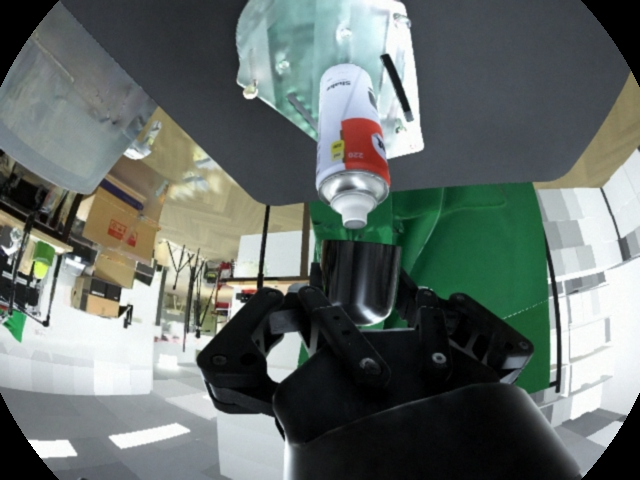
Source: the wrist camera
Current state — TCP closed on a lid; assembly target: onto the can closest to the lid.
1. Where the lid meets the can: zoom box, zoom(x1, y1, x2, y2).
zoom(310, 180, 450, 320)
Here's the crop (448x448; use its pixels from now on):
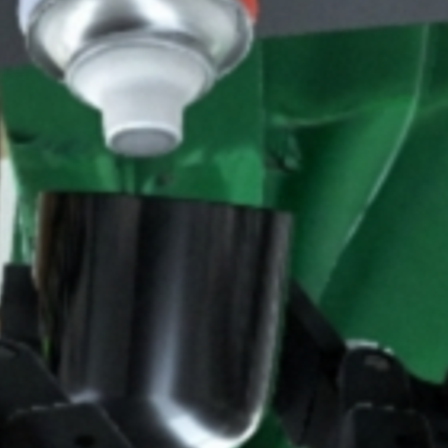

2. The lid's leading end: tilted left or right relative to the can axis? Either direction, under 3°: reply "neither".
Right

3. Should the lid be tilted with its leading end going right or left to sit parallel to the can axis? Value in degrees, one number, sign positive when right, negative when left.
-7

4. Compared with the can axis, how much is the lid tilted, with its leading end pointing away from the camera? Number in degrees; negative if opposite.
-17

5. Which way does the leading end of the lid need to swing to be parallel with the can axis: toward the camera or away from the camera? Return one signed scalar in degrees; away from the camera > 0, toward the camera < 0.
+17

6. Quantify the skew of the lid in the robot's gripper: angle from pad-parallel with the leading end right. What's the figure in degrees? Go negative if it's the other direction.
+2

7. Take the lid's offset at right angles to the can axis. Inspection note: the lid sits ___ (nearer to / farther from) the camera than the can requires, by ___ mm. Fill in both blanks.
Farther from, 7 mm

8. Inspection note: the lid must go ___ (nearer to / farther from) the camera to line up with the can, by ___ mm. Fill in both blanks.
Nearer to, 7 mm
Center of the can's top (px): [143, 143]
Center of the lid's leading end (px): [167, 204]
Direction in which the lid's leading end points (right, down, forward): [0.10, -0.99, 0.05]
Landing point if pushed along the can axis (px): [165, 156]
